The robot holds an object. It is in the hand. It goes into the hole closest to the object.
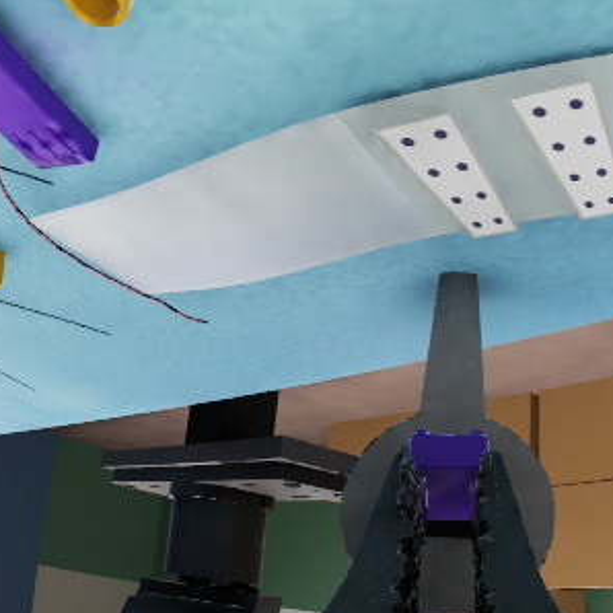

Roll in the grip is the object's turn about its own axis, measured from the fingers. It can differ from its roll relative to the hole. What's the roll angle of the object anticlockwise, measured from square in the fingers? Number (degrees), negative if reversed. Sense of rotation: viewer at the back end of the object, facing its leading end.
-1
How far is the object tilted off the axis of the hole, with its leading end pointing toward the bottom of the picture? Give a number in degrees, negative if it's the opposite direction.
18
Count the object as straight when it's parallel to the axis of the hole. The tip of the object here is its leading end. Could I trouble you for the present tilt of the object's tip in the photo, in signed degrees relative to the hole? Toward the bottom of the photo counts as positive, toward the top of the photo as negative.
+18°
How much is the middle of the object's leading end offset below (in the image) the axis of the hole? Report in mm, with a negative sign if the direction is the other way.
0.6
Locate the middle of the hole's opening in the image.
(447, 513)
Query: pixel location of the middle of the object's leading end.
(449, 505)
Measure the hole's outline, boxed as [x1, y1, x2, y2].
[414, 488, 480, 538]
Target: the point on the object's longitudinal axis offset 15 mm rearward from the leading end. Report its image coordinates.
(448, 472)
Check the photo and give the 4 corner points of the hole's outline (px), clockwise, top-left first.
(417, 488), (480, 491), (478, 538), (414, 536)
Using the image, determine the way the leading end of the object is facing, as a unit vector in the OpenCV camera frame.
[0.05, 0.72, 0.69]
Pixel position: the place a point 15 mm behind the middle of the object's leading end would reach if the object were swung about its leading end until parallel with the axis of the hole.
(448, 496)
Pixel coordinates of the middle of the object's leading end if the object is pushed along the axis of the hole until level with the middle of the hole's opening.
(449, 516)
